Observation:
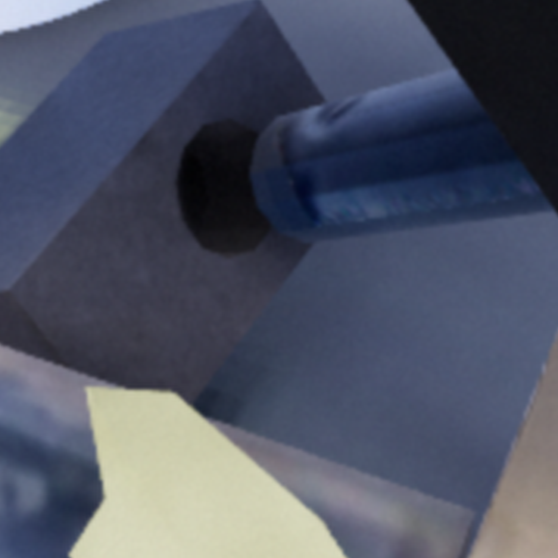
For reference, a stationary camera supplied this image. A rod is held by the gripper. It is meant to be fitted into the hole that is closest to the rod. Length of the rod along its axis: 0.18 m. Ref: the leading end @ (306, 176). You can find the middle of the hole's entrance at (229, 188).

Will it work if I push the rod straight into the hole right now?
Not yet. Tilt the rod's tail end 4° down in the image and 10° farther from the camera, pivoting on its leading end. Move the rod 0.1 cm down in the image and 0.7 cm closer to the camera. Then guide it straight in.
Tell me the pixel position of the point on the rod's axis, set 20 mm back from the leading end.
(438, 150)
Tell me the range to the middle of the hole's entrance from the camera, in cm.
15.5 cm
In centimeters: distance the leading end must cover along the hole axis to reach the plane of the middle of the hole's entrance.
0.4 cm
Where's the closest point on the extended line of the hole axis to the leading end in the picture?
(258, 186)
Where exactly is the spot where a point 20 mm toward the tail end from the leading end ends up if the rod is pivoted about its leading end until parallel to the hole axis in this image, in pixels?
(467, 163)
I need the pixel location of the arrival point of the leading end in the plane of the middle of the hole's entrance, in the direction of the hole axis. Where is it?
(276, 179)
